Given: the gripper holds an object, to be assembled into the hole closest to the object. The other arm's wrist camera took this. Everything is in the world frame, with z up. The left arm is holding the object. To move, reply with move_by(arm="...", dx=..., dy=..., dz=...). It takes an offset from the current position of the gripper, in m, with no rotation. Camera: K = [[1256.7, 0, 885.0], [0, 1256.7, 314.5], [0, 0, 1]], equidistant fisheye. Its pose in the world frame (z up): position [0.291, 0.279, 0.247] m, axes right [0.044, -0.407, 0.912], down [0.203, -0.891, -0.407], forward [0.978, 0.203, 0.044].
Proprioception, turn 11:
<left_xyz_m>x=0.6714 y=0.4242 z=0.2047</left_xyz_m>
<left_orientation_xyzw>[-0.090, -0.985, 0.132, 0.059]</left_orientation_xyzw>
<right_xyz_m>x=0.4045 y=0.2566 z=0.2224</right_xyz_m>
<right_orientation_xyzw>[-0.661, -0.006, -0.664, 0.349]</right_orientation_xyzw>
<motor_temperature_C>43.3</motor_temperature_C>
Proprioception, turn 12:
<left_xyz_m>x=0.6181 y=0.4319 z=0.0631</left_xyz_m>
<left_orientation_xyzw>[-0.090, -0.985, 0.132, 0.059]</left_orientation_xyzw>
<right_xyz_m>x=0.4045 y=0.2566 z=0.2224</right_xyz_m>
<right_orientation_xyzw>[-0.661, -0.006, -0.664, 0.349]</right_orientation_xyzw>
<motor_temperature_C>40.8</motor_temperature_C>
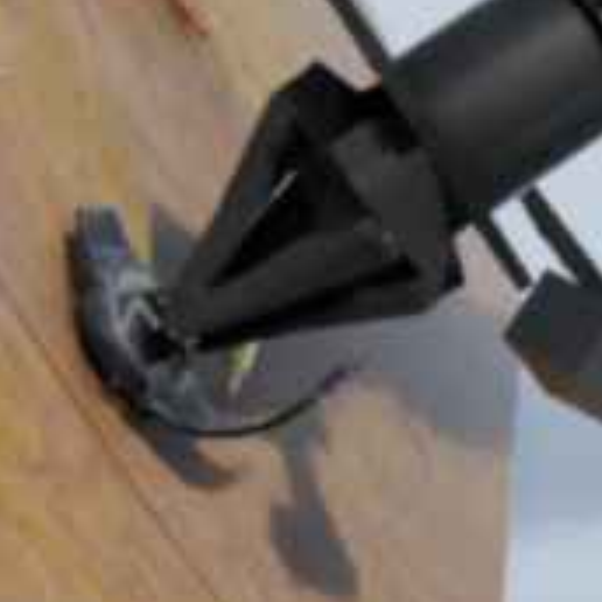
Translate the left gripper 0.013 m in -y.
move_by(arm="left", dx=0.0000, dy=-0.0130, dz=0.0000)
